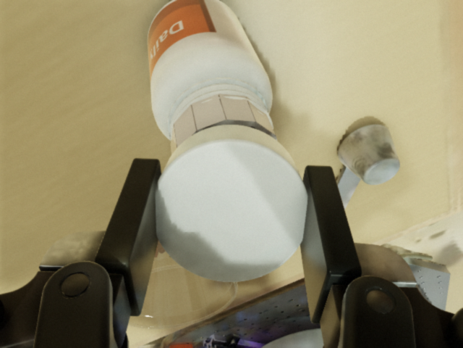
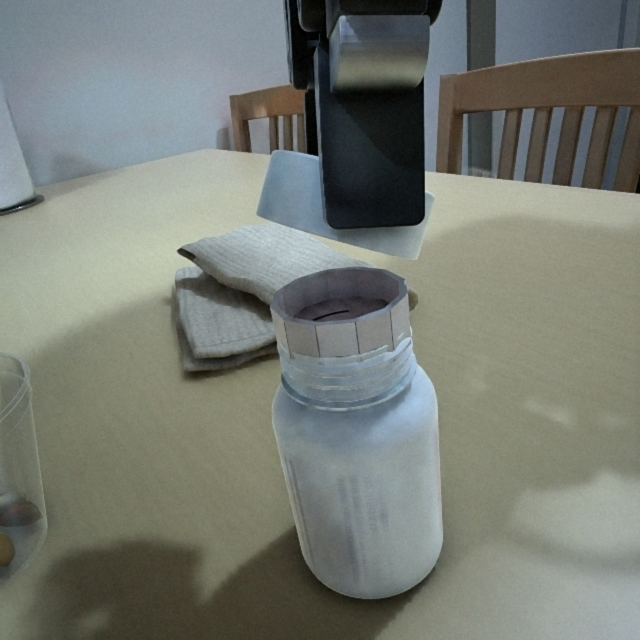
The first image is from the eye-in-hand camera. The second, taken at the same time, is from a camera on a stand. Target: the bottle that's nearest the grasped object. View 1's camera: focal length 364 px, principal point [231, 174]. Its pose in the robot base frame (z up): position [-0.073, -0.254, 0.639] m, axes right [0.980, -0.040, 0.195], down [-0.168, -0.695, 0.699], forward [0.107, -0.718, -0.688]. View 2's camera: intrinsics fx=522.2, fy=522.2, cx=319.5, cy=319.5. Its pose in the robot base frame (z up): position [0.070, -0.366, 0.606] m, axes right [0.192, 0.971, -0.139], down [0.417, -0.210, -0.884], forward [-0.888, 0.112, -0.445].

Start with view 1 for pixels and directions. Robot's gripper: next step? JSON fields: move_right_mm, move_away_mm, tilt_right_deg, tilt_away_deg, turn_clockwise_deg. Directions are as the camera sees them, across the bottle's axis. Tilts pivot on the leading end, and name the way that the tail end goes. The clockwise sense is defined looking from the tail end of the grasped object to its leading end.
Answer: {"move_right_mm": 1.7, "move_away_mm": 2.1, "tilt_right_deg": 6, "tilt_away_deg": 27, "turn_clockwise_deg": 0}
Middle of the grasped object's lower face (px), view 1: [230, 192]
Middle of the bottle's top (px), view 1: [228, 163]
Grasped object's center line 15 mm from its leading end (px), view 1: [230, 213]
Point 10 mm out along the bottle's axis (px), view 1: [233, 184]
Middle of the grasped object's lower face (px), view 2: [336, 237]
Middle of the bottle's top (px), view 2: [338, 292]
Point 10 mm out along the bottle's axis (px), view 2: [333, 258]
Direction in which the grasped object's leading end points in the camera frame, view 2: [-0.27, 0.94, 0.20]
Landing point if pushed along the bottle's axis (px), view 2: [343, 288]
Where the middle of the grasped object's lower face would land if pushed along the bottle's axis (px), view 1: [222, 160]

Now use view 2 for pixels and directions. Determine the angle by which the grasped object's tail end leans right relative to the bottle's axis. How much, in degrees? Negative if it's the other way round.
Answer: 23.4

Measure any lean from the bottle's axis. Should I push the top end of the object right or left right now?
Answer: Left
